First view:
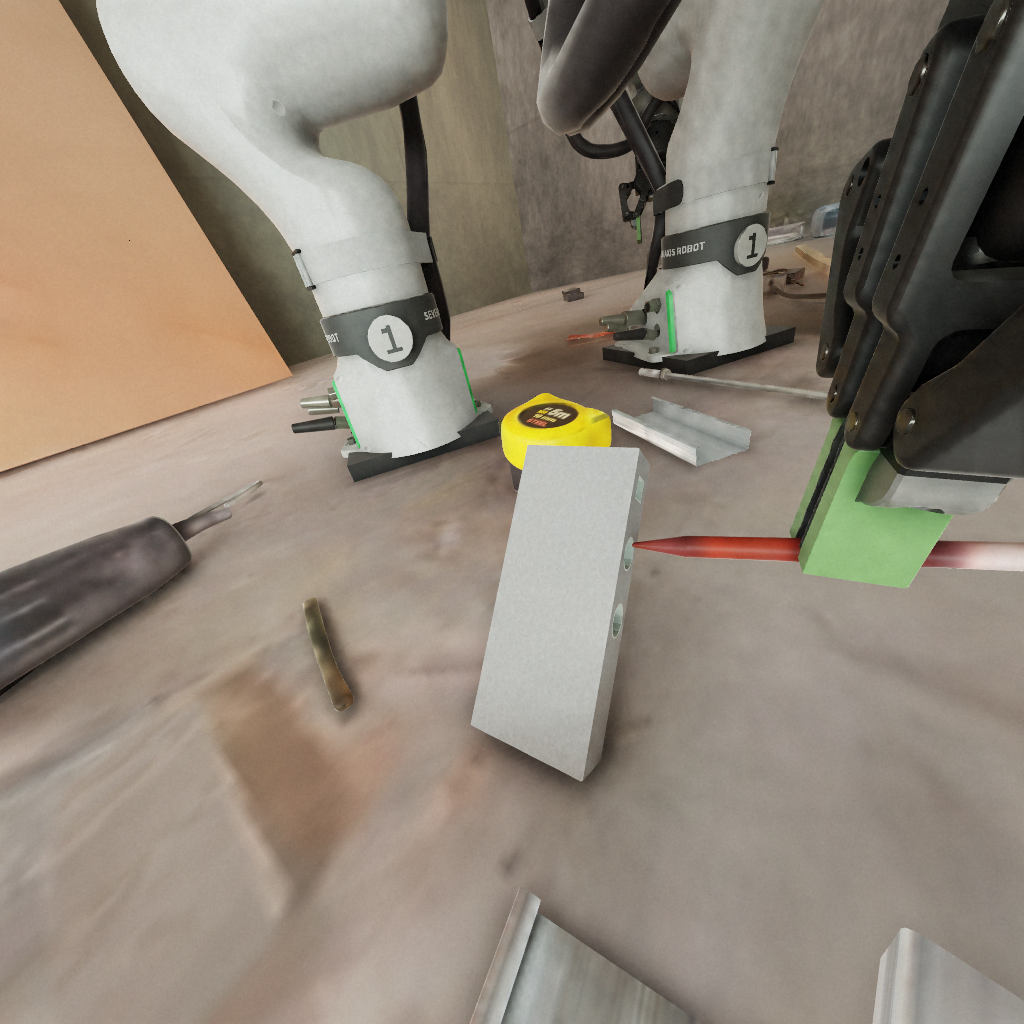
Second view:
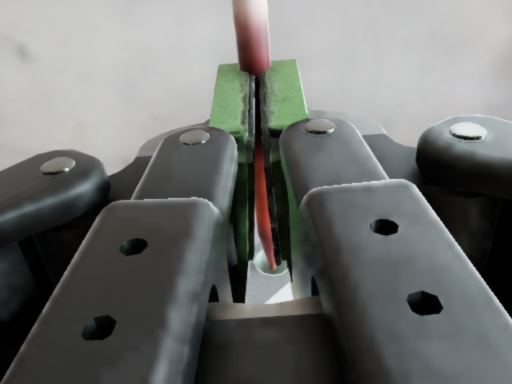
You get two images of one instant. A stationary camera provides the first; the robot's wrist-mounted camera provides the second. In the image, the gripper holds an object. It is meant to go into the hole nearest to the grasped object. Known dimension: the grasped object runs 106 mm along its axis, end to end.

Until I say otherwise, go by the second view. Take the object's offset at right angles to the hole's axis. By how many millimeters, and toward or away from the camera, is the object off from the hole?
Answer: 4.3 mm toward the camera.
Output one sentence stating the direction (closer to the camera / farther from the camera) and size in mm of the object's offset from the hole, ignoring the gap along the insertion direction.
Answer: The object is 4.3 mm closer to the camera.
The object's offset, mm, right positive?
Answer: 0.7 mm
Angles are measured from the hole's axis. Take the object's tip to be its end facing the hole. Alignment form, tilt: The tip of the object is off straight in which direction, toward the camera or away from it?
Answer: The tip is off straight by 4° away from the camera.
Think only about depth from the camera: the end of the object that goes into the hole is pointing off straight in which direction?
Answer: Away from the camera
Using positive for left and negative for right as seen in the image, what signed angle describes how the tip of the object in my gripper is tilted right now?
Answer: -8°
